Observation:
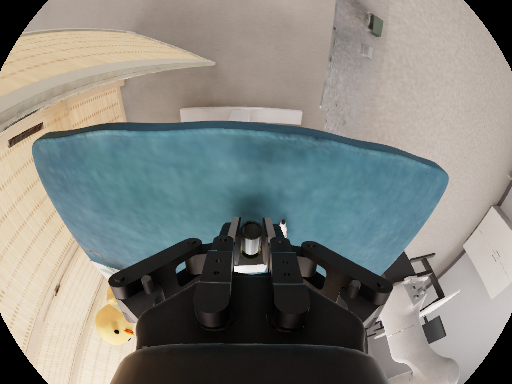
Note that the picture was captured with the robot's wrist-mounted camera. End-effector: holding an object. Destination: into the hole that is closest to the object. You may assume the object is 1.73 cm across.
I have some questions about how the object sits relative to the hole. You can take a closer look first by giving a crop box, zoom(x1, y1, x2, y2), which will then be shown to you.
zoom(200, 200, 300, 300)
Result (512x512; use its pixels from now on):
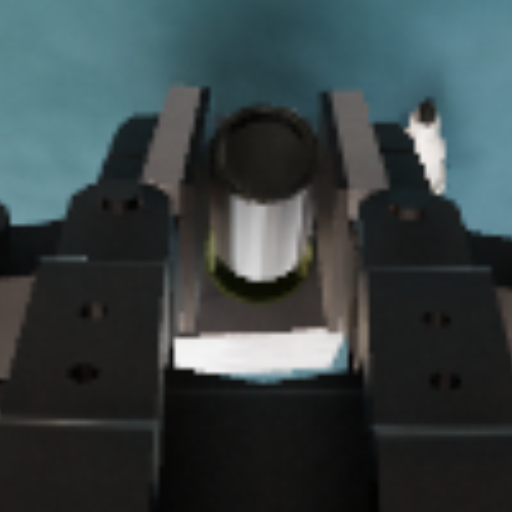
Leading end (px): (260, 234)
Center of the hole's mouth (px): (258, 252)
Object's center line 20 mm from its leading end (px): (262, 197)
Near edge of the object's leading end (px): (257, 280)
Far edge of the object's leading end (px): (264, 190)
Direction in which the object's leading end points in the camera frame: [-0.04, 0.55, 0.83]
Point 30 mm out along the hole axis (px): (262, 196)
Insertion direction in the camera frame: [-0.05, 0.56, 0.83]

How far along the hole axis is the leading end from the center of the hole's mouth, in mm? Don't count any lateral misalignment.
Can't tell exactly at this size: probably 4 to 24 mm. A closer look would help.
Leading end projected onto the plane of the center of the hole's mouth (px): (259, 247)
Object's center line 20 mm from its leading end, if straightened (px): (263, 196)

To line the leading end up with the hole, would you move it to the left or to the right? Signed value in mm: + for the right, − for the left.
-0.2
